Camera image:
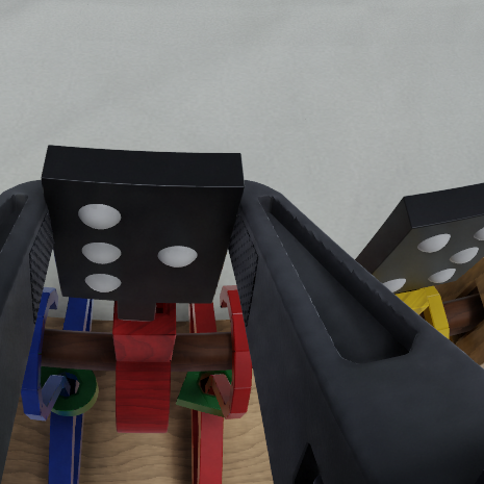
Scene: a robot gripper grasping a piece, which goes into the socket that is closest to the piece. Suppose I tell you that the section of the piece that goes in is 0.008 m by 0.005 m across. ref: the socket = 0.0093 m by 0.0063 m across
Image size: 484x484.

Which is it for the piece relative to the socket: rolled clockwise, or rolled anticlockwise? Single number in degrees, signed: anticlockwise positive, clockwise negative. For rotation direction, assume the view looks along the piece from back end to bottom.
-1
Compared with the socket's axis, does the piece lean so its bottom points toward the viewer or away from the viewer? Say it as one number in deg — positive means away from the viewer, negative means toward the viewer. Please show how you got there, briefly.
Bottom at (136, 315)
50 mm back along its center line: (142, 193)
If it were straight, that would be at (135, 212)
The difference has a component of 19.1 px away from the viewer
At about 5.32 px/mm, that's 19.1 / 5.32 = 3.6 mm
Its back end leans asin(3.6 / 50) = 4° that way, so its bottom points toward the viewer
Answer: -4
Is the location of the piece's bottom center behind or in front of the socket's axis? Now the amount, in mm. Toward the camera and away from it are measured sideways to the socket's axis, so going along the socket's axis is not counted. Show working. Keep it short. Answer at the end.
Bottom at (136, 315), socket at (145, 300)
Gap along the axis ≈ 1.3 mm
Pushed straight in, it lands at (136, 317)
Its miss has a component of 17.0 px toward the viewer
Scale that way ≈ 3.86 px/mm
Offset = 17.0 / 3.86 = 4.4 mm
Answer: 4.4 mm in front
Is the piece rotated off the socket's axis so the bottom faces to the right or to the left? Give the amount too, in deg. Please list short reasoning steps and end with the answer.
Bottom at (136, 315)
50 mm back along its center line: (142, 193)
If it were straight, that would be at (135, 212)
The difference has a component of 7.1 px to the right
At about 6.45 px/mm, that's 7.1 / 6.45 = 1.1 mm
Its back end leans asin(1.1 / 50) = 1° that way, so its bottom points to the left
Answer: 1° left
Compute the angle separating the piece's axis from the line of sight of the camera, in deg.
23
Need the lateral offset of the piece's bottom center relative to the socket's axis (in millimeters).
4.8
